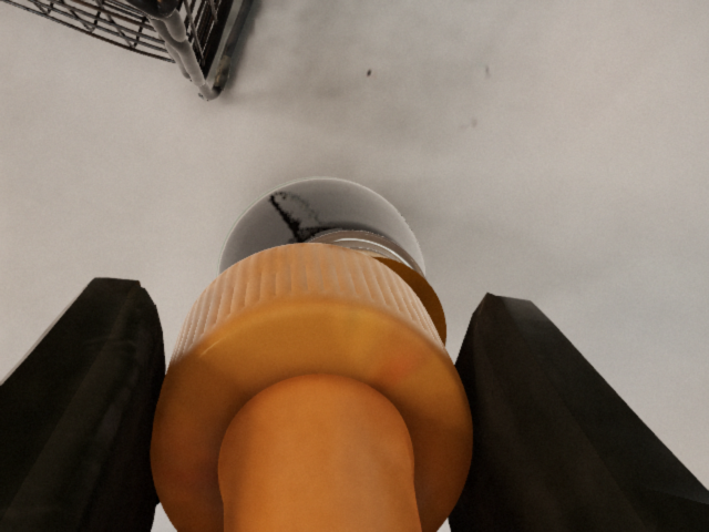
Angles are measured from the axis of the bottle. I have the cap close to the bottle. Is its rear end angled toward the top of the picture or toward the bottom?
Bottom
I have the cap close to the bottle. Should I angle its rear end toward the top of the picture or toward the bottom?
Top
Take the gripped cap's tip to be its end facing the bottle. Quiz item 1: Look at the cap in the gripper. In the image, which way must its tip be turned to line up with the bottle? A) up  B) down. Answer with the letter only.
B
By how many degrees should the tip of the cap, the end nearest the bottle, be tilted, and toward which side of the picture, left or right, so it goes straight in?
3° to the left
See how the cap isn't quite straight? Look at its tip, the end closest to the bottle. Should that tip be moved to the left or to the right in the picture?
Left
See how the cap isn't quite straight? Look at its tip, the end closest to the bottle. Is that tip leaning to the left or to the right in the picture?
Right
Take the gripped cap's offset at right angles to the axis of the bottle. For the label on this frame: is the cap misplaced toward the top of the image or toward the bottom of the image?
Top
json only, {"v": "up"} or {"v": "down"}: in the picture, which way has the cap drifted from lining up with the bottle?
{"v": "up"}
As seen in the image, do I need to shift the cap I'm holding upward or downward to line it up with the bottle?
downward
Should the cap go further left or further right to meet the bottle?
right
